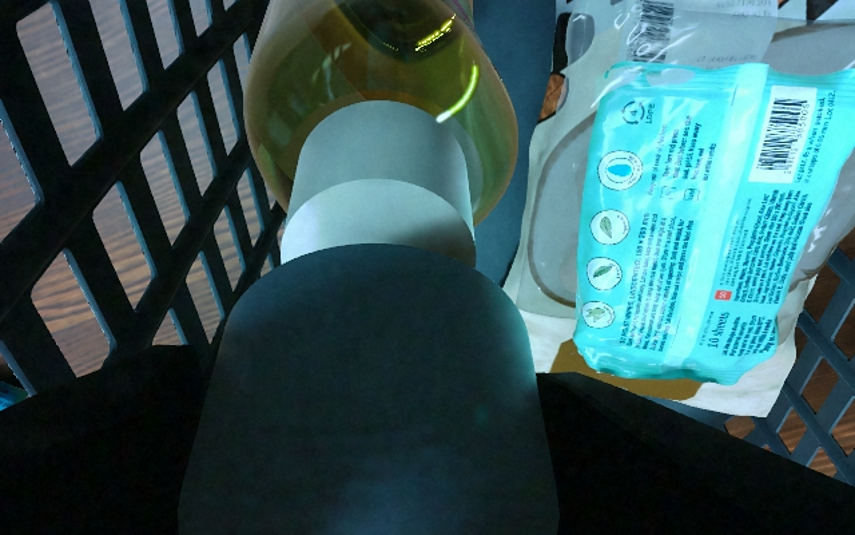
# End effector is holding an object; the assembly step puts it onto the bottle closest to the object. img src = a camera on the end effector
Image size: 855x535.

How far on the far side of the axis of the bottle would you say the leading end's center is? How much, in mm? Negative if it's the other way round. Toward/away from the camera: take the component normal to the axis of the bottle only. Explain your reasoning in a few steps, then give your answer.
Leading end at (378,361), bottle at (379,266)
Gap along the axis ≈ 20.4 mm
Pushed straight on, it lands at (381,249)
Its miss has a component of 17.1 px towards the camera
Scale that way ≈ 5.59 px/mm
Offset = 17.1 / 5.59 = 3.1 mm
Final answer: -3.1
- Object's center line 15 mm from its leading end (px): (374,481)
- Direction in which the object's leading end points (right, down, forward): [-0.03, -0.64, 0.76]
